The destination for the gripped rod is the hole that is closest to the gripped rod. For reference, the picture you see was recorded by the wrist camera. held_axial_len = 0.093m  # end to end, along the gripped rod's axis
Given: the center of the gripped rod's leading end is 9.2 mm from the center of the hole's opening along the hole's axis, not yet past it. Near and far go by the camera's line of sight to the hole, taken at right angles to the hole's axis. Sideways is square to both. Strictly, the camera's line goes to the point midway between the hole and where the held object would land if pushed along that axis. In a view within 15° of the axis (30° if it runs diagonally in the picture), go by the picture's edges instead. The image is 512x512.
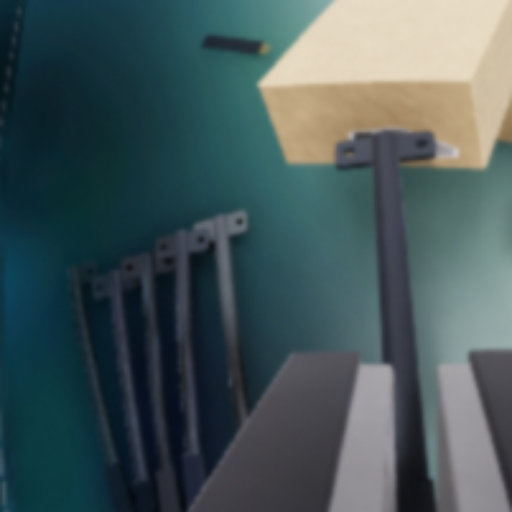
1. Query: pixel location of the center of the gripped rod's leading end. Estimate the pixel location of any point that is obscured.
(384, 136)

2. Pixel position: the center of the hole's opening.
(402, 142)

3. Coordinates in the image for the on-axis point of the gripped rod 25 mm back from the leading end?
(390, 228)

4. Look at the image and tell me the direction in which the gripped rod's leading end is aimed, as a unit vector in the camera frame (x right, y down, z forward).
[-0.07, -0.78, 0.62]

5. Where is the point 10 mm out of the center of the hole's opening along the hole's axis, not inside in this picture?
(386, 172)

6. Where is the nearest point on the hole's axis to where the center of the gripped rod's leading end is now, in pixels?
(387, 169)

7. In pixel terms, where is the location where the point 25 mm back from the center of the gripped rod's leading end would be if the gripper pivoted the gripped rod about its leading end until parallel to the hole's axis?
(333, 227)

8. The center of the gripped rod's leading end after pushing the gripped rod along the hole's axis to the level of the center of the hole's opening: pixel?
(399, 110)

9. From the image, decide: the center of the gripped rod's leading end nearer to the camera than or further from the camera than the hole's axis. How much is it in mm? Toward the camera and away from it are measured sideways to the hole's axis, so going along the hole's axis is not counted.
6.9 mm nearer

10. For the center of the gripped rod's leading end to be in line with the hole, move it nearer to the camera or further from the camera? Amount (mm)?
6.9 mm further

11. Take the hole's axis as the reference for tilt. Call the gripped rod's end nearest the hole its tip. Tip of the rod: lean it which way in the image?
Right

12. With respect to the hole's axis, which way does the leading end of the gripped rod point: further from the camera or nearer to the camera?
further

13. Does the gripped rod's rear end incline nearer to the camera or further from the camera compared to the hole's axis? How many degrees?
10° nearer
